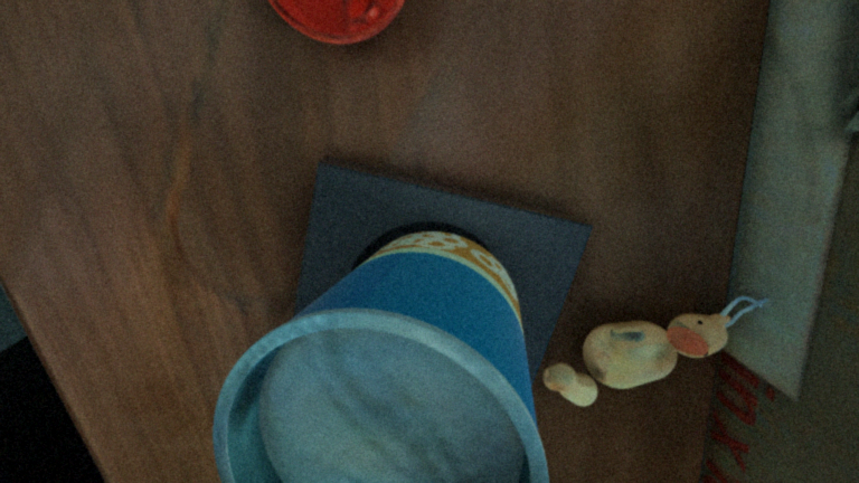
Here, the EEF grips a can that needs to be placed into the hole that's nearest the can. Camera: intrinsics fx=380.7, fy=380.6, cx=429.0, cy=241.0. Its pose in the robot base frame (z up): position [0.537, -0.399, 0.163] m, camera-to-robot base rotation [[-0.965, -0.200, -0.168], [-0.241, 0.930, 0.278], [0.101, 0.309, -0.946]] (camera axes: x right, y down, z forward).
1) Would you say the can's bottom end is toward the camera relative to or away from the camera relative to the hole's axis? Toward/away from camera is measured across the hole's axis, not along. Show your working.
Leading end at [434, 312], hole at [426, 298]
Gap along the axis ≈ 9.8 mm
Pushed straight in, it lands at [431, 301]
Its miss has a component of 3.9 px away from the camera
Scale that way ≈ 2.2 px/mm
Offset = 3.9 / 2.2 = 1.8 mm
=> away

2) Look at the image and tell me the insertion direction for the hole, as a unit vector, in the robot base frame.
[0.00, 0.00, -1.00]

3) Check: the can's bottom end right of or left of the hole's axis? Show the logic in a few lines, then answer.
Leading end at [434, 312], hole at [426, 298]
Gap along the axis ≈ 9.8 mm
Pushed straight in, it lands at [431, 301]
Its miss has a component of 4.9 px right
Scale that way ≈ 2.45 px/mm
Offset = 4.9 / 2.45 = 2.0 mm
=> right

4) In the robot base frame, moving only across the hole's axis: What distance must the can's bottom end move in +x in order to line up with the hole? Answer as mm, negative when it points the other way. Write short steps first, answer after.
Move right ≈ -2.0 mm, along [-0.91, -0.42, 0.00]
Move away from the camera ≈ -1.8 mm, along [-0.42, 0.91, 0.00]
x: -2.0 × -0.91 + -1.8 × -0.42 = 2.6 mm
=> +2.6

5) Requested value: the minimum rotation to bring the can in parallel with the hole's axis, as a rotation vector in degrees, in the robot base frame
[-2, -17, 0]

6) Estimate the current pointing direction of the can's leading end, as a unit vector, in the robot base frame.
[-0.28, 0.03, -0.96]

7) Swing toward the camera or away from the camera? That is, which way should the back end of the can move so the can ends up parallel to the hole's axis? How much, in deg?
away, 9°

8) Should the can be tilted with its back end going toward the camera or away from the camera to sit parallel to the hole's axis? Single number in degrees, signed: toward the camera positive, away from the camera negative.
-9

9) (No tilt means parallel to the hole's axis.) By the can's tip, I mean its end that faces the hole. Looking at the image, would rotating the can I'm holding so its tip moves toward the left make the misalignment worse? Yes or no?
No

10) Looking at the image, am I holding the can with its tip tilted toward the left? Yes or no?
No
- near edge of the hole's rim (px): [409, 223]
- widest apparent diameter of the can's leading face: 167 px
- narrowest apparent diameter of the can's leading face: 153 px
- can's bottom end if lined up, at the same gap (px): [428, 309]
